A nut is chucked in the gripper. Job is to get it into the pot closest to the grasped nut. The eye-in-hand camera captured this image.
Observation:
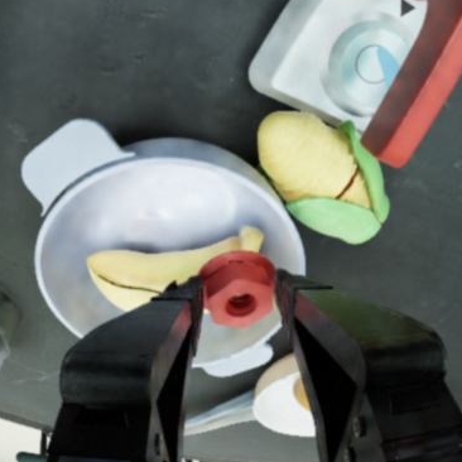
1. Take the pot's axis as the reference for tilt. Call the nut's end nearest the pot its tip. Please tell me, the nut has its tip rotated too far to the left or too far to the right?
Too far to the left.
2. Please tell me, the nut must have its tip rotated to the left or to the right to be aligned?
To the right.
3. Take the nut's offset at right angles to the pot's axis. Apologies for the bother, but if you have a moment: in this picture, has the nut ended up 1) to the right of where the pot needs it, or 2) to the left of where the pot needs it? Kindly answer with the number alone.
1
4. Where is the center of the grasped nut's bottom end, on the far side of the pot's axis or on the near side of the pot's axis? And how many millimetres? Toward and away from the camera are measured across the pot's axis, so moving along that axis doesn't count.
7.8 mm to the near side
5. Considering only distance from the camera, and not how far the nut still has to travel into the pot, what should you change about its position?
Move it farther from the camera
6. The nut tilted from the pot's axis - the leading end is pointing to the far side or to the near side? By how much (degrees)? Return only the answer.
0°
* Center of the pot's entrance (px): (168, 287)
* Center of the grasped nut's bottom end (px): (235, 283)
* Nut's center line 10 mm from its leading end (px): (240, 300)
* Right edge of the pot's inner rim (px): (299, 284)
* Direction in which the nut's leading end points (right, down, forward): [-0.18, -0.59, 0.79]
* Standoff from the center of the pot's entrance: 6.7 mm
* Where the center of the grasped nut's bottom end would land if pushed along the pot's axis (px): (234, 272)
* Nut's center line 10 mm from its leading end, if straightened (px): (237, 300)
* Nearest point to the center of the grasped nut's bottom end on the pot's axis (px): (168, 298)
